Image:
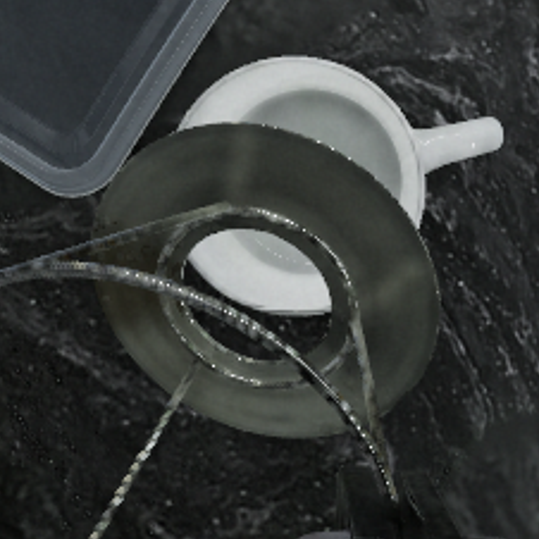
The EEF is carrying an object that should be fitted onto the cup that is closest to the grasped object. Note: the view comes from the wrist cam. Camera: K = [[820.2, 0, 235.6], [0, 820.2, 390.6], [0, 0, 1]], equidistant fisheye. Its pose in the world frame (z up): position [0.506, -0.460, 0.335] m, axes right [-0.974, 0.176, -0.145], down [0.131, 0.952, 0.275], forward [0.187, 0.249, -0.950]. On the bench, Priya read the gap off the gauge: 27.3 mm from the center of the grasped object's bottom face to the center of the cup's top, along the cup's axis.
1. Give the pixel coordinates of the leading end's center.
[255, 296]
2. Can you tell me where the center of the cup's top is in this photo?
[293, 186]
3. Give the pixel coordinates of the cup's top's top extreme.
[293, 55]
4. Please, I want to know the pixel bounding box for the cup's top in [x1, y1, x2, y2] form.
[164, 55, 425, 316]
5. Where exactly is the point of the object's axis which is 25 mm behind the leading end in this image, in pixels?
[224, 348]
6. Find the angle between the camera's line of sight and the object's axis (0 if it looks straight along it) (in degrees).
37°
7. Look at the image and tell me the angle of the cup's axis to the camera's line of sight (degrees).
5°
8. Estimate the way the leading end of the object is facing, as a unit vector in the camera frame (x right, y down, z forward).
[0.33, -0.61, 0.72]
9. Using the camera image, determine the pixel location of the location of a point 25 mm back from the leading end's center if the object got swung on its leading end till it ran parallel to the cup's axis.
[243, 313]
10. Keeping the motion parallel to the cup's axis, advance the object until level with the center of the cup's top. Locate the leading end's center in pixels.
[266, 281]
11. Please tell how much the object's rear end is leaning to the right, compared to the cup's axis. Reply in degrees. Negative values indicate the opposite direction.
-12
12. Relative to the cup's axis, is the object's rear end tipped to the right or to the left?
left
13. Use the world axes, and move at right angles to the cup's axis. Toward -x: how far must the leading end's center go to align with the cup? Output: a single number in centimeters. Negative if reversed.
1.3
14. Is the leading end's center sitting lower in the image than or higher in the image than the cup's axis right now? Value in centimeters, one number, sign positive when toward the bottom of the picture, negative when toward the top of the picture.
2.9
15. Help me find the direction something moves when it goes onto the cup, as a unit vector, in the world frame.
[0.00, 0.00, -1.00]
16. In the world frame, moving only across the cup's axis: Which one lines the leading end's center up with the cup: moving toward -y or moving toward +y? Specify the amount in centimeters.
-y, 2.7 cm
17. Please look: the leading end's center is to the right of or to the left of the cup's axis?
left
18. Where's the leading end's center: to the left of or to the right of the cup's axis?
left
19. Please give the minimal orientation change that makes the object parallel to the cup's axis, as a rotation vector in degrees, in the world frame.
[20, -16, 0]
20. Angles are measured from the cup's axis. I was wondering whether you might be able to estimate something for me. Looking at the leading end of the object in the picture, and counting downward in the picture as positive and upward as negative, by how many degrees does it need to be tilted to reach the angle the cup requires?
+22°
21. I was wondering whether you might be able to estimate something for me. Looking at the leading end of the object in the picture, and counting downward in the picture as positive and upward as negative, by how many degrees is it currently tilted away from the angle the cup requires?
-22°
